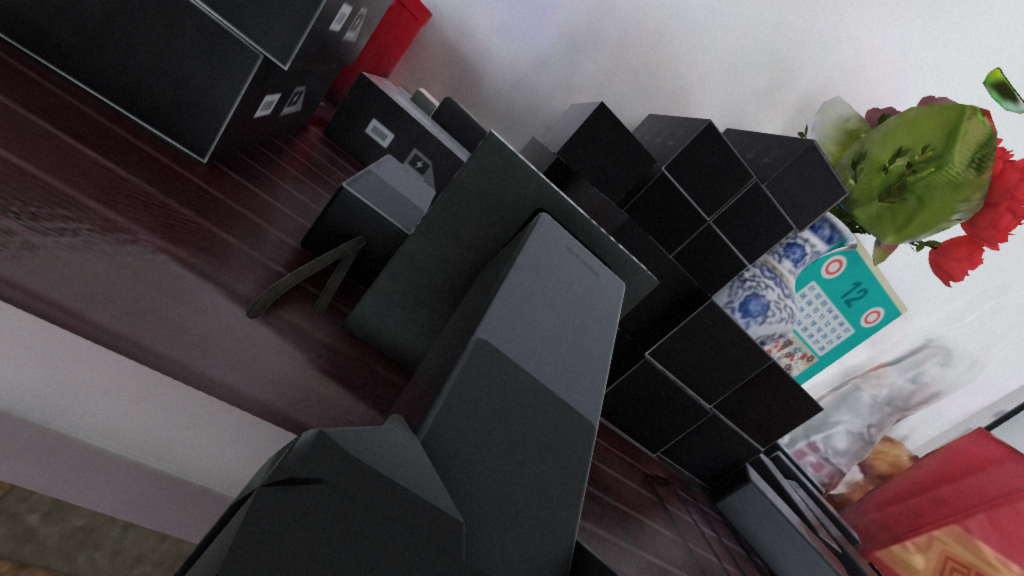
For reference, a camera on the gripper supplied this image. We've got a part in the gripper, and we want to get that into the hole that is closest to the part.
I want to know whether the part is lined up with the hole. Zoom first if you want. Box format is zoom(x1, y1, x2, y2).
zoom(320, 116, 780, 576)
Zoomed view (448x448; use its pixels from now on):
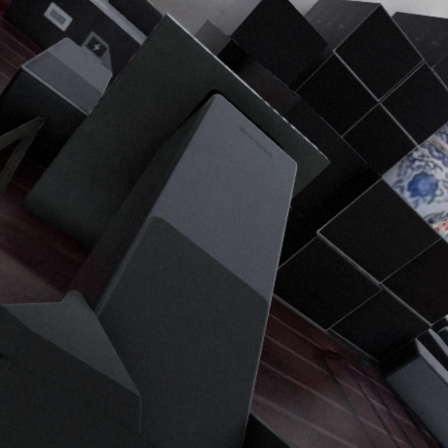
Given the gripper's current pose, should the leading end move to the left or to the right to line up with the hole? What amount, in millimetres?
left, 3.5 mm
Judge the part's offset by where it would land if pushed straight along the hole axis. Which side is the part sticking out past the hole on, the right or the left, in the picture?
right
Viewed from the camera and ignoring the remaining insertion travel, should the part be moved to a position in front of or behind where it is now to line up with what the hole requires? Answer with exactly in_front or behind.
behind
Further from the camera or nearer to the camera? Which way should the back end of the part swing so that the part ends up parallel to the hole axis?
nearer
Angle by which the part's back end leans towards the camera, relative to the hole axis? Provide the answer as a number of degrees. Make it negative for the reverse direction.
-9
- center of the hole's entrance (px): [218, 154]
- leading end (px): [225, 154]
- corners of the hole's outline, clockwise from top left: [213, 86], [286, 149], [221, 212], [149, 160]
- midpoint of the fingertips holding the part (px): [133, 353]
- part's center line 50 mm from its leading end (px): [192, 230]
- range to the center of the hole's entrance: 19.9 cm
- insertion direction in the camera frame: [-0.04, -0.42, 0.90]
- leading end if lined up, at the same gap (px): [221, 166]
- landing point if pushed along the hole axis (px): [221, 143]
